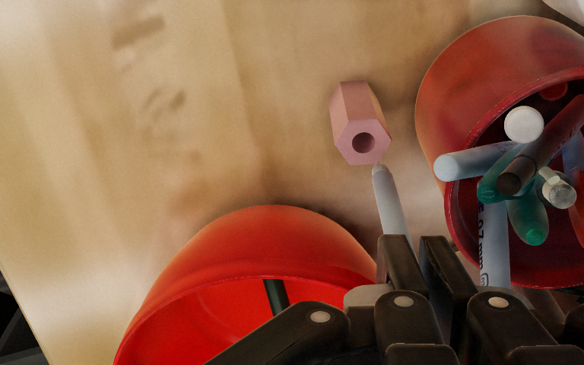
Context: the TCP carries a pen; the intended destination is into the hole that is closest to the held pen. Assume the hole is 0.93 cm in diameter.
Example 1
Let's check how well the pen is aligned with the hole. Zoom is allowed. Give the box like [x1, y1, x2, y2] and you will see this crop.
[340, 110, 440, 210]
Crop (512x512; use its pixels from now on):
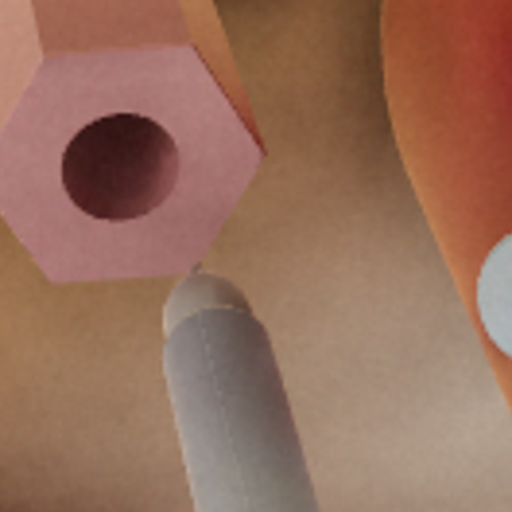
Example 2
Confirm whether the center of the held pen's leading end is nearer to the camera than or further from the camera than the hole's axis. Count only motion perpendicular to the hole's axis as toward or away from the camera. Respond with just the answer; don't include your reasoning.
Further
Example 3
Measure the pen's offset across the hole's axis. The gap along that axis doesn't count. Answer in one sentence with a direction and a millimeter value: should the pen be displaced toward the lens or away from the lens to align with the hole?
It should be displaced 8.0 mm toward the lens.
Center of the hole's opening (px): [120, 167]
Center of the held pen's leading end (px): [194, 265]
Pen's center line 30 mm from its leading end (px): [246, 469]
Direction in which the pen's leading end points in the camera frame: [0.01, -0.50, 0.87]
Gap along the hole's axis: 3.7 mm
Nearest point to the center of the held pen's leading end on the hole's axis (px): [125, 189]
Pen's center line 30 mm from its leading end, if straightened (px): [251, 468]
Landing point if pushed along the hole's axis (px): [187, 243]
